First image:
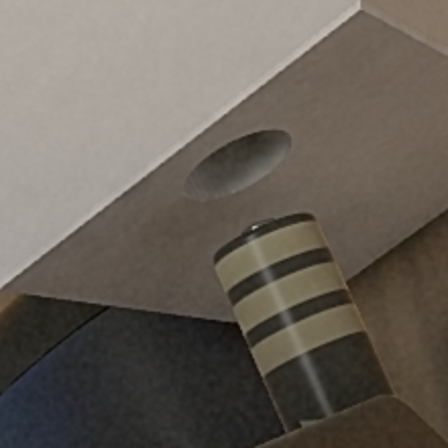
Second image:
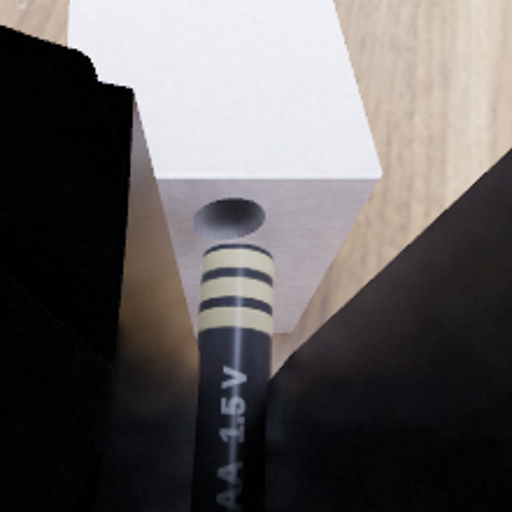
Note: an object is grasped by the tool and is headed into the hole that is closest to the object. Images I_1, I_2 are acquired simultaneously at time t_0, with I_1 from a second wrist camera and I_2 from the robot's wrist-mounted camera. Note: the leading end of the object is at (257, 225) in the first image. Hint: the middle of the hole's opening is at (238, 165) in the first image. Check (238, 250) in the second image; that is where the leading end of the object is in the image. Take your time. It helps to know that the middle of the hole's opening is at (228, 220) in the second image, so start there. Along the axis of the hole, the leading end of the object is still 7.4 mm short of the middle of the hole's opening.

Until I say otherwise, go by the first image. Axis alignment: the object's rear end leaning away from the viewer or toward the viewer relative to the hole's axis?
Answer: away
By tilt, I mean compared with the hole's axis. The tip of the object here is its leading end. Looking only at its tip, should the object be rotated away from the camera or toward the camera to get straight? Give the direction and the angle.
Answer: Away from the camera, 9°
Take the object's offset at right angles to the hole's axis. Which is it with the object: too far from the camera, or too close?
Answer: Too close to the camera, 3.1 mm.
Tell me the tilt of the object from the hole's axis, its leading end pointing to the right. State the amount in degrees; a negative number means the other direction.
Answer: +5
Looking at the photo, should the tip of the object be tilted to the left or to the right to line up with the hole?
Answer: To the left.
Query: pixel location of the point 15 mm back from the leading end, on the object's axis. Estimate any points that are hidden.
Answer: (325, 377)
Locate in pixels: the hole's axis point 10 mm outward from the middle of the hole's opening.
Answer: (286, 253)
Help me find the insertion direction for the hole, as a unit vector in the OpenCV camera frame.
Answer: [-0.46, -0.81, 0.37]
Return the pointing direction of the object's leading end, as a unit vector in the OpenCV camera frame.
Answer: [-0.40, -0.89, 0.22]
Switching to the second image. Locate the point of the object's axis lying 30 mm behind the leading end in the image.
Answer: (228, 472)
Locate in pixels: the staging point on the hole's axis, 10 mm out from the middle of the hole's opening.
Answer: (236, 277)
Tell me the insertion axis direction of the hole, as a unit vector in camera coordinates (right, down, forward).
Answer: [-0.11, -0.88, 0.46]
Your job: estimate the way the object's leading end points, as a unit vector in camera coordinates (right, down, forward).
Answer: [0.04, -0.93, 0.37]
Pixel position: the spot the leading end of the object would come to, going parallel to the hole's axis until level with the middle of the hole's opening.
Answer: (232, 207)
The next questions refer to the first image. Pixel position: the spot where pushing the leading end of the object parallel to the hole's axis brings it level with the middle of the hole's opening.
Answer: (221, 159)
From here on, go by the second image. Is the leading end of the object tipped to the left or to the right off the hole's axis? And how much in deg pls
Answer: right, 9°
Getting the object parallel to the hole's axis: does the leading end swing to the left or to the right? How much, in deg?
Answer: left, 9°
